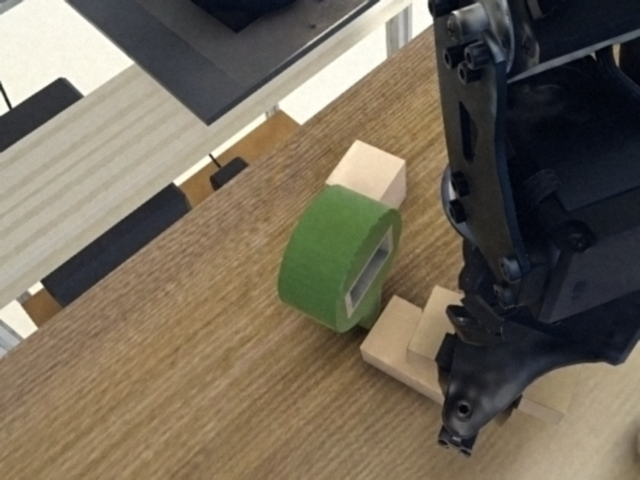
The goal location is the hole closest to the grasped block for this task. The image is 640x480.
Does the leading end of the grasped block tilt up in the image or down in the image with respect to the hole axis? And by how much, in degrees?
down, 4.7°
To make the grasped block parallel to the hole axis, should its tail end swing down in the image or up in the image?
down
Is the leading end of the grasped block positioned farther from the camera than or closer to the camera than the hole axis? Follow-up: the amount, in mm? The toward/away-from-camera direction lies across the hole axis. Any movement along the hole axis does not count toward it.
closer, 5 mm
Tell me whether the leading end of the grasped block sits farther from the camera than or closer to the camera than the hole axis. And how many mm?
closer, 5 mm
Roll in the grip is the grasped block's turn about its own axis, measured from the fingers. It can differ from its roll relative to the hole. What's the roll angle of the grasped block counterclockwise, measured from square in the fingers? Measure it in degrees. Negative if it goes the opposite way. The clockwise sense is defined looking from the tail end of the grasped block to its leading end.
1.5
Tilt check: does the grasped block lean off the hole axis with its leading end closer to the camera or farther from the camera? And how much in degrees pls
closer, 2.1°
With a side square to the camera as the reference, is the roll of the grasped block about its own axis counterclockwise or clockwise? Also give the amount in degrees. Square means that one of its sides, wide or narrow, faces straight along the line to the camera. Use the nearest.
clockwise, 21.3°
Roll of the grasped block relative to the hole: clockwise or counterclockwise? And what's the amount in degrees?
counterclockwise, 1.8°
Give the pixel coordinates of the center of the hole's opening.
(370, 271)
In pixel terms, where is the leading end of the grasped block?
(420, 323)
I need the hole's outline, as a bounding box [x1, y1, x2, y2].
[349, 233, 388, 310]
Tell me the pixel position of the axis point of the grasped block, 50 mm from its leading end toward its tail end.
(547, 373)
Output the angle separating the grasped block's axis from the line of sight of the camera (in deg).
81.6°
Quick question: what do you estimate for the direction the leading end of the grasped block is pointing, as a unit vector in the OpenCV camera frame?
[-0.89, -0.33, 0.32]
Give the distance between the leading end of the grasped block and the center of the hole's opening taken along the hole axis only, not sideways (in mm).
29 mm
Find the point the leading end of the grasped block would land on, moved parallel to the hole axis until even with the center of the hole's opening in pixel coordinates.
(356, 292)
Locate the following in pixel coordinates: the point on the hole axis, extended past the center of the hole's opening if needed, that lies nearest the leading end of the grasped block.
(433, 301)
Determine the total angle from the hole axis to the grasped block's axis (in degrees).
5.2°
